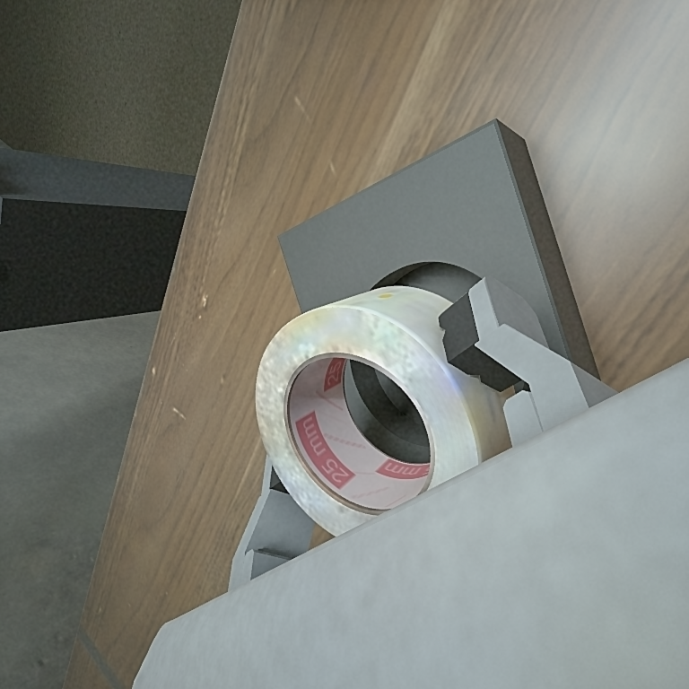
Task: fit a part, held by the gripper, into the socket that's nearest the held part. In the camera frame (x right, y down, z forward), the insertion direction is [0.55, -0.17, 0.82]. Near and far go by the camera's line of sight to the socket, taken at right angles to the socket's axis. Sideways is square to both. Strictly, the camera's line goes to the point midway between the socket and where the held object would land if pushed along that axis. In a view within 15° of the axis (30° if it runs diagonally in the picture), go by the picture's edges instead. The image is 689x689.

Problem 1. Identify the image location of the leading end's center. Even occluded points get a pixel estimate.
[402, 397]

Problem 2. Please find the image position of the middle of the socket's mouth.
[426, 357]

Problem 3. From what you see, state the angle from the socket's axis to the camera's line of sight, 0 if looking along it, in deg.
27°

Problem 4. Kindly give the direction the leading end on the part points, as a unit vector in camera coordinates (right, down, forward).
[0.57, -0.26, 0.78]

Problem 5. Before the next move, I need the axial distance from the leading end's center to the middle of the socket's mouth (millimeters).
36 mm

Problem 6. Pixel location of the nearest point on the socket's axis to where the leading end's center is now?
[379, 380]

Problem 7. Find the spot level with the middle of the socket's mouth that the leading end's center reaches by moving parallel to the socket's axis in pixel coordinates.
[447, 371]

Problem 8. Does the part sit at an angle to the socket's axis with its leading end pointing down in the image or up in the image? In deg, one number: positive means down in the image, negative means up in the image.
-4

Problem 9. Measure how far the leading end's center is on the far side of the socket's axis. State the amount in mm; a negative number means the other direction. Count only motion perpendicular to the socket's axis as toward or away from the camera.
-5

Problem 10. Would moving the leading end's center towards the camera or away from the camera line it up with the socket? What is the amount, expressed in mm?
away, 5 mm

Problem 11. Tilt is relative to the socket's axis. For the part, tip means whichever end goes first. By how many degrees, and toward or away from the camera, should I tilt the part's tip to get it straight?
4 degrees, away from the camera.

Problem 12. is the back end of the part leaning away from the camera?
yes

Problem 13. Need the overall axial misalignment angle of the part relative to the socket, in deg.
6°
